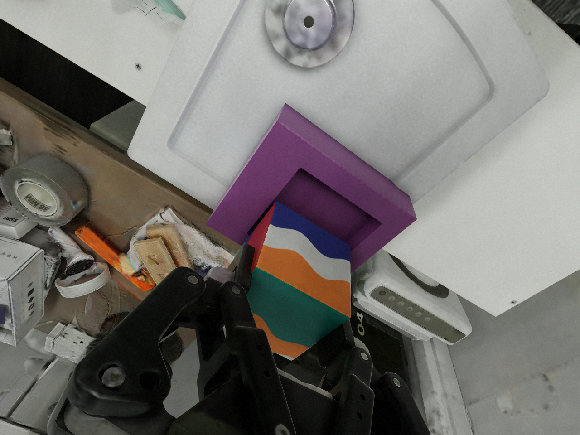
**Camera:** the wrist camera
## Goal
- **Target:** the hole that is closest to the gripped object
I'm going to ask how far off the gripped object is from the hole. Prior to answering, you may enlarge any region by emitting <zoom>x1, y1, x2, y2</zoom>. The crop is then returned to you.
<zoom>150, 120, 440, 410</zoom>
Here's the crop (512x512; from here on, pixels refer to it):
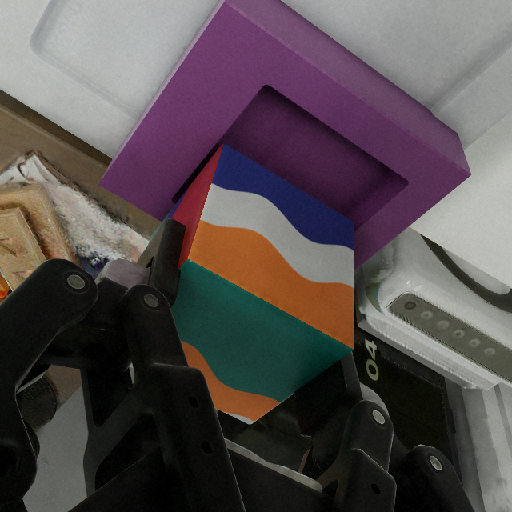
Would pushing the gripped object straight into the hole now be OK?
Not yet. Move the gripped object 11 mm to the right and 18 mm nearer to the camera. Then push it straight in.
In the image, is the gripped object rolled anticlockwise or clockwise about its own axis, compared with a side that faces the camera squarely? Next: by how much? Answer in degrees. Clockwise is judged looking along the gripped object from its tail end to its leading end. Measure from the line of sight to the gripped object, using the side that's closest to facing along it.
24 deg clockwise
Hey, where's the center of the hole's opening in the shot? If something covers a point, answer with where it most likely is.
[285, 191]
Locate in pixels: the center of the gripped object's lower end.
[248, 228]
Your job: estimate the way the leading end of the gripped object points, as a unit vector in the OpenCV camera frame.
[0.14, -0.59, 0.79]
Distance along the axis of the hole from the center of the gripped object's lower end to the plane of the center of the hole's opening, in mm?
2 mm
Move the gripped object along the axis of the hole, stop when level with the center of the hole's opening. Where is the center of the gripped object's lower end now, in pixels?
[249, 225]
